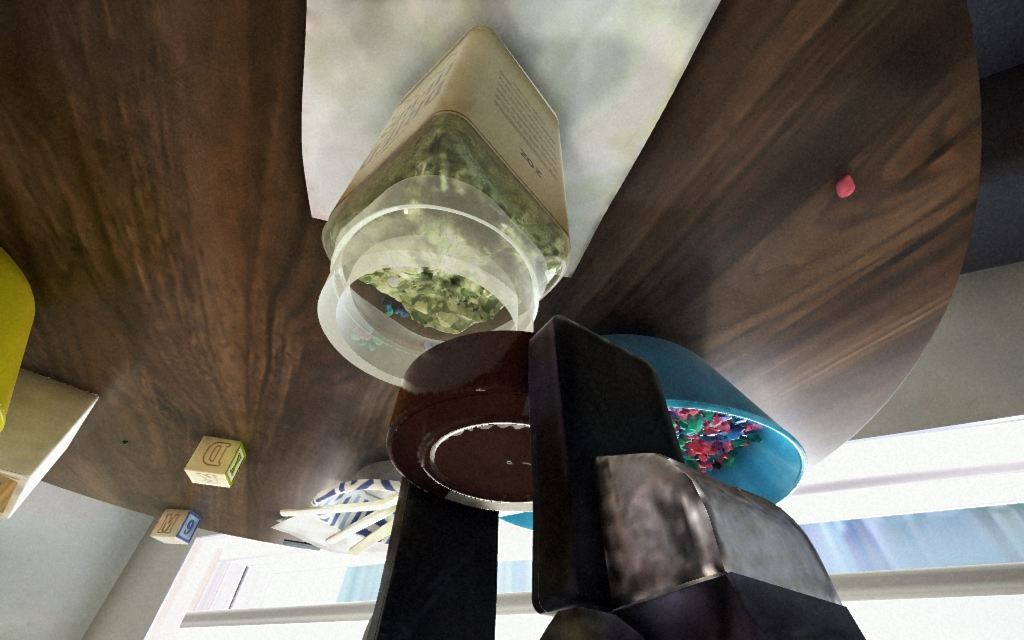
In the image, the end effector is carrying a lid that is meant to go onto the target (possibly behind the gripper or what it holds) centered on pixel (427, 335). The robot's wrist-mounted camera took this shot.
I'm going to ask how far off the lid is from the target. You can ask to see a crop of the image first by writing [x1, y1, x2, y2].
[110, 30, 720, 640]
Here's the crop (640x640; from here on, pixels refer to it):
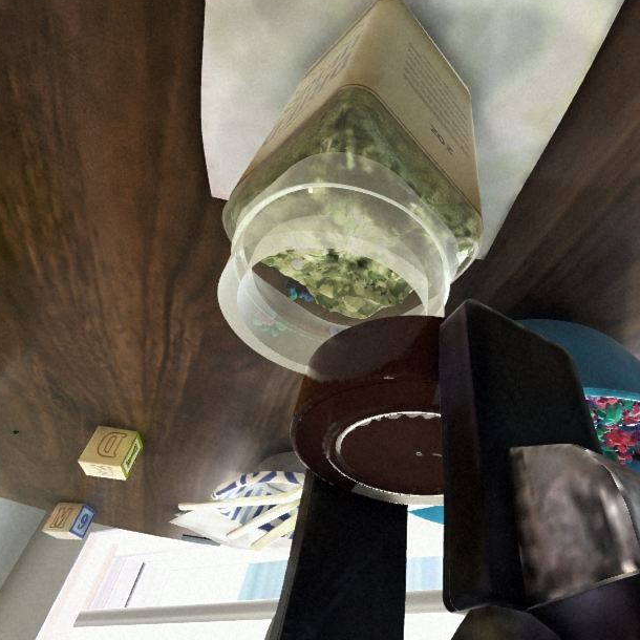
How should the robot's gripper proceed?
Swing the lid's rear end 3° farther from the camera, pivoting on its leading end. Move the lid 17.6 mm left and 15.0 mm closer to the camera. Then slide it straight on.
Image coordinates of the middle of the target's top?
x=333, y=320
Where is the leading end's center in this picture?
x=421, y=395
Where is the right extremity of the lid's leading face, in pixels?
x=534, y=409
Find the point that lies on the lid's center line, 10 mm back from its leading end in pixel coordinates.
x=419, y=443
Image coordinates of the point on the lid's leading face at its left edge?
x=304, y=381
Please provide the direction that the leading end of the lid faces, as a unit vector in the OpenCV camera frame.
[0.04, -0.69, 0.73]
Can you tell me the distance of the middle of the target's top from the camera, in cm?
7.6 cm
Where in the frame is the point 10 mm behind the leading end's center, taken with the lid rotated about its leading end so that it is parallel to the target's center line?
x=419, y=444
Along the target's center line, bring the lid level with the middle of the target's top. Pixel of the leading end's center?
x=422, y=380
